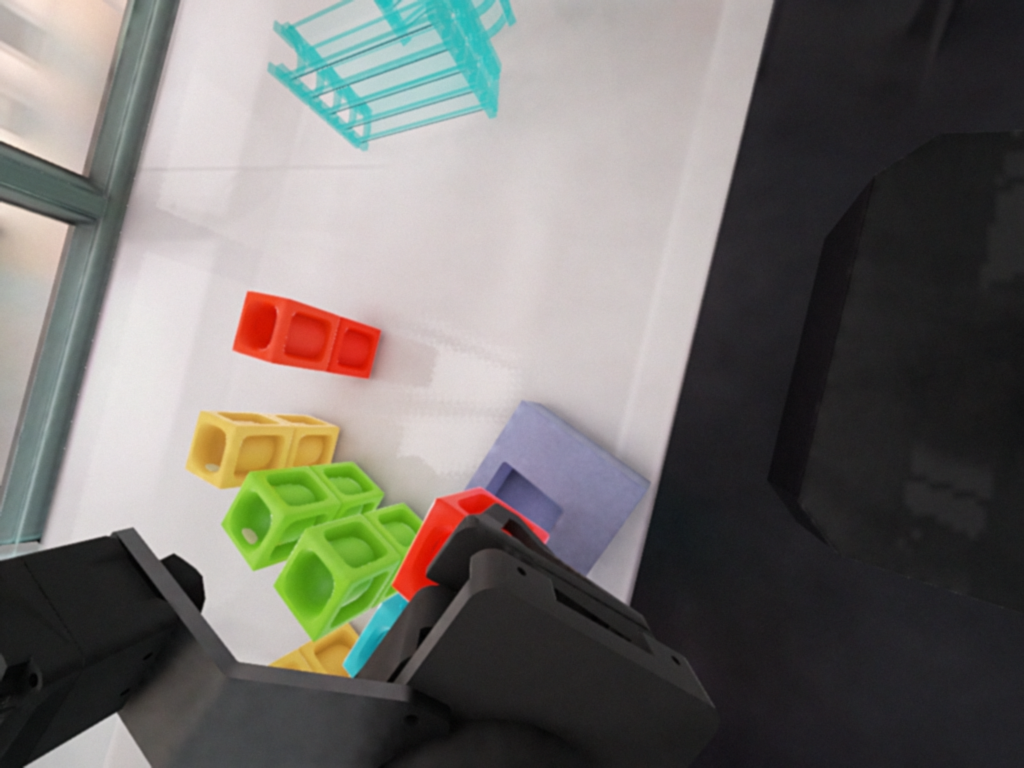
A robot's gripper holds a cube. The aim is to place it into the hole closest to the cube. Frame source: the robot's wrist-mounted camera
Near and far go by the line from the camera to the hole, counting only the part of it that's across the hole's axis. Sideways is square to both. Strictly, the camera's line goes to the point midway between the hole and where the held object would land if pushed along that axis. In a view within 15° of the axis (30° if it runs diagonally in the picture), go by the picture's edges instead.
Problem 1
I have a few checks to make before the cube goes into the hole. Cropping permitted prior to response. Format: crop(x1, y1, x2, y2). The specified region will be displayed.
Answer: crop(440, 420, 710, 690)
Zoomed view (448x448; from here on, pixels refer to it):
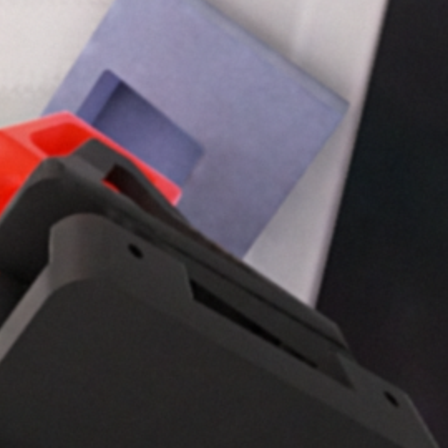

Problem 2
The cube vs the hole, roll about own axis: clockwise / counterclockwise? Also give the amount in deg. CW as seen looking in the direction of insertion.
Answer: counterclockwise, 6 deg

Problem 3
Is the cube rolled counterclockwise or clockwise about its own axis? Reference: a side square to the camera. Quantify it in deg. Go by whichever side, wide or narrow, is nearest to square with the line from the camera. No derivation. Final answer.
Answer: counterclockwise, 27 deg

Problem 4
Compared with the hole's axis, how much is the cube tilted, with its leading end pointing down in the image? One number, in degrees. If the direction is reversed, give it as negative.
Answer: 0

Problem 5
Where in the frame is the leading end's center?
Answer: (90, 209)

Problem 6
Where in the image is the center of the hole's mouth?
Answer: (119, 157)

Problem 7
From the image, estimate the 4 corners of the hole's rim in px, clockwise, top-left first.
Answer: (106, 66), (206, 148), (134, 252), (41, 165)

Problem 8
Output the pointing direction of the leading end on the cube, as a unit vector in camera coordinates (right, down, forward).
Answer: [0.35, 0.13, 0.93]

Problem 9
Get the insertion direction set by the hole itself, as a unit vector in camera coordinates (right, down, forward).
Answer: [0.39, 0.11, 0.92]

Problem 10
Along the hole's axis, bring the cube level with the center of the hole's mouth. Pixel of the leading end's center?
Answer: (132, 182)
